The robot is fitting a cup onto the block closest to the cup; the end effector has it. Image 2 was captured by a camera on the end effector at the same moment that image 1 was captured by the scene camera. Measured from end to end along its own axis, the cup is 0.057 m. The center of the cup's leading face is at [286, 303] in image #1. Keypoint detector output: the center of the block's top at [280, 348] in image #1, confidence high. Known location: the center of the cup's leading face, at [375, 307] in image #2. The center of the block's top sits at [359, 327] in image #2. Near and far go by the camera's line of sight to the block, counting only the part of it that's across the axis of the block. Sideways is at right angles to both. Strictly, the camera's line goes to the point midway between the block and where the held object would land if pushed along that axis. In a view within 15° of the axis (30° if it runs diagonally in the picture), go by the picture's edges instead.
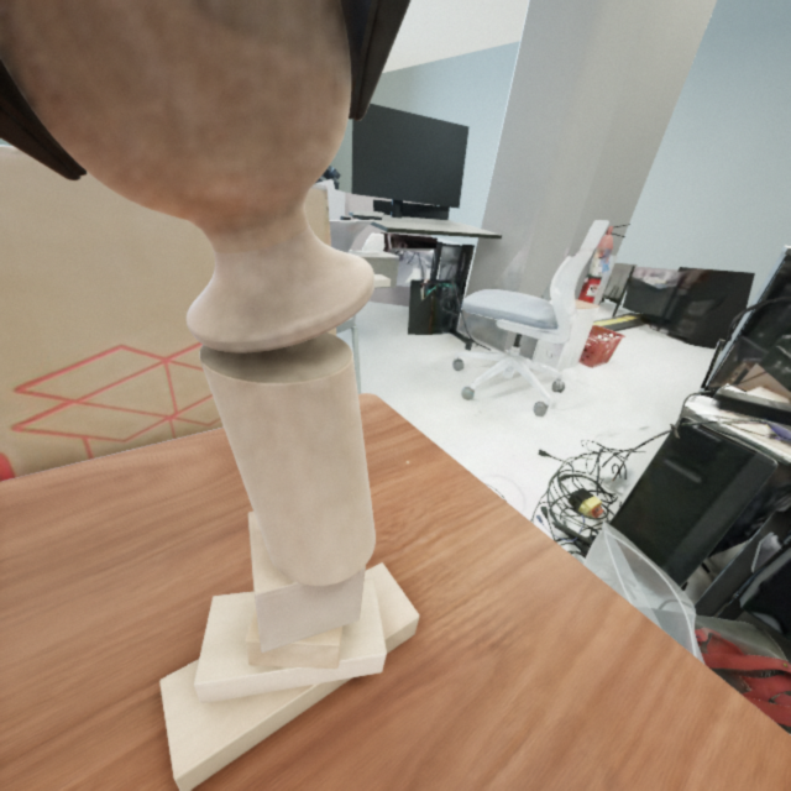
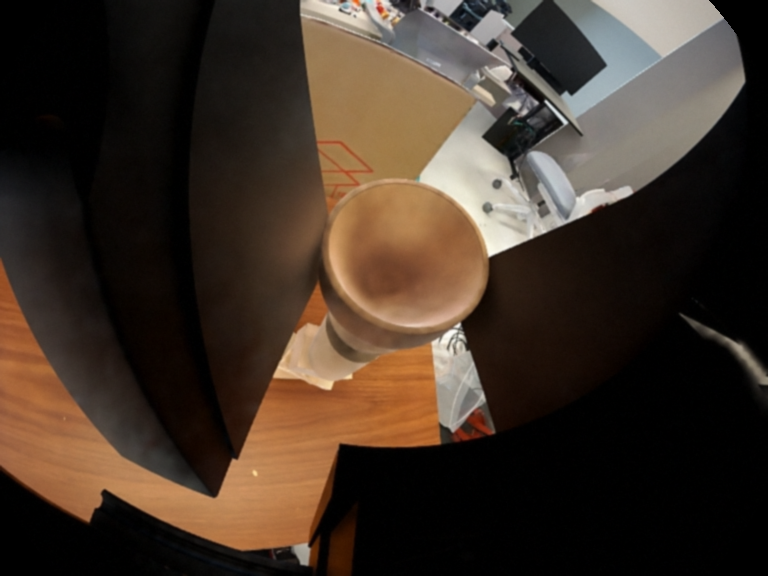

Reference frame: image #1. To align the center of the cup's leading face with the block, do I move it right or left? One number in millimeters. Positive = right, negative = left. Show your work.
Leading end at [286, 303], block at [280, 348]
Gap along the axis ≈ 7.4 mm
Pushed straight on, it lands at [287, 333]
Its miss has a component of 7.2 px right
Scale that way ≈ 4.58 px/mm
Offset = 7.2 / 4.58 = 1.6 mm
So: -1.6
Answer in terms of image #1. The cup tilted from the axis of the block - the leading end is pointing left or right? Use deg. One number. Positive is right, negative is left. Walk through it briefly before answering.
Leading end at [286, 303]
30 mm back along its center line: [229, 148]
If it were straight, that would be at [283, 146]
The difference has a component of 54.4 px left
At about 5.89 px/mm, that's 54.4 / 5.89 = 9.2 mm
Its tail end leans asin(9.2 / 30) = 18° that way, so its leading end points right
So: 18
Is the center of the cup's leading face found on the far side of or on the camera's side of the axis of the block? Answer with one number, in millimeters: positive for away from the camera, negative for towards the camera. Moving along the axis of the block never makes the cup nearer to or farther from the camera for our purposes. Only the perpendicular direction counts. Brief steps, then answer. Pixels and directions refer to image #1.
Image #1: leading end at [286, 303], block at [280, 348]
Image #2: leading end at [375, 307], block at [359, 327]
Let g be the gap along the axis, d the offset away from image #1's camera, and s the offset to the right in image #1
s ≈ 1.6 mm
In image #1 it looks 10.3 mm out along the axis: 0.92 g + 0.4 d = 10.3
In image #2 it looks -5.0 mm across the axis (down is positive): -0.7 d + 0.72 s = -5.0
Solving: g = 7.4 mm, d = 8.8 mm
So: 8.8
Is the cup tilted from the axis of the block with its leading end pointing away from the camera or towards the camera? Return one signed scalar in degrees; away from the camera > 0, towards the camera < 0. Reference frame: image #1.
7
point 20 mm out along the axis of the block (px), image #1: [277, 251]
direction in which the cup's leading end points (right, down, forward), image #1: [0.15, 0.75, 0.64]
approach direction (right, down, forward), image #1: [-0.12, 0.86, 0.49]
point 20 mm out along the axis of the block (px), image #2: [381, 317]
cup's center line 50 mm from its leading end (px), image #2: [404, 259]
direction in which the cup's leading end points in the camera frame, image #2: [-0.19, 0.33, 0.92]
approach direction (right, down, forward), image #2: [-0.50, 0.31, 0.81]
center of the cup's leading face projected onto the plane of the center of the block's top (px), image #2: [368, 311]
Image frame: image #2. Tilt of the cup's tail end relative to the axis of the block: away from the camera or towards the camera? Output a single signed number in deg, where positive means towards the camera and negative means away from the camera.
17
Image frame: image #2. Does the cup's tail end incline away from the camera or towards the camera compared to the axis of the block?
towards
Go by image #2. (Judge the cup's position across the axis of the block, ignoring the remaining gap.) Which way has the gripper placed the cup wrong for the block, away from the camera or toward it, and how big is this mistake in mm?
Away from the camera, 7.5 mm.
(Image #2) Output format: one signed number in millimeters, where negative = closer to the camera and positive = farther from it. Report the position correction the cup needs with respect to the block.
-7.5
